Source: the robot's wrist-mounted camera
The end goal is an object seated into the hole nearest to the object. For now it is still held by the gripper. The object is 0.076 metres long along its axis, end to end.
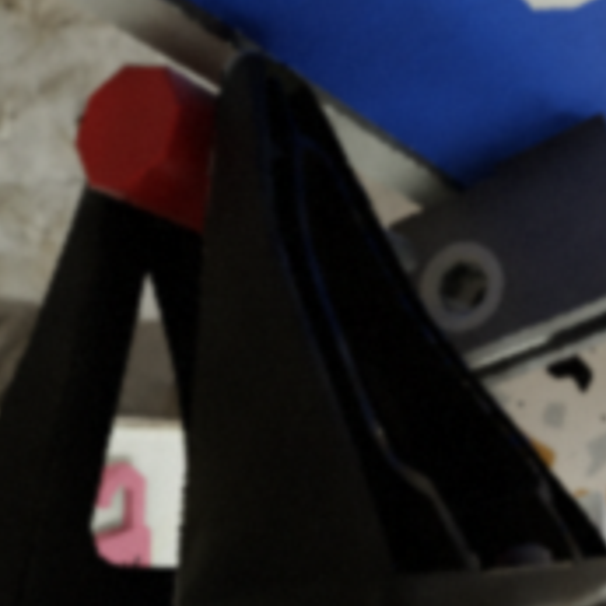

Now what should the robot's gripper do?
Move the object 8.0 mm nearer to the camera. Then push it straight in.
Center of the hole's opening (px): [460, 286]
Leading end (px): [409, 263]
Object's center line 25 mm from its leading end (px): [338, 229]
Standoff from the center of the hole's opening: 6.2 mm
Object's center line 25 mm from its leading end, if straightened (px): [335, 227]
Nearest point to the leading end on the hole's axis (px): [445, 279]
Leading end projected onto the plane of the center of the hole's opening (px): [425, 270]
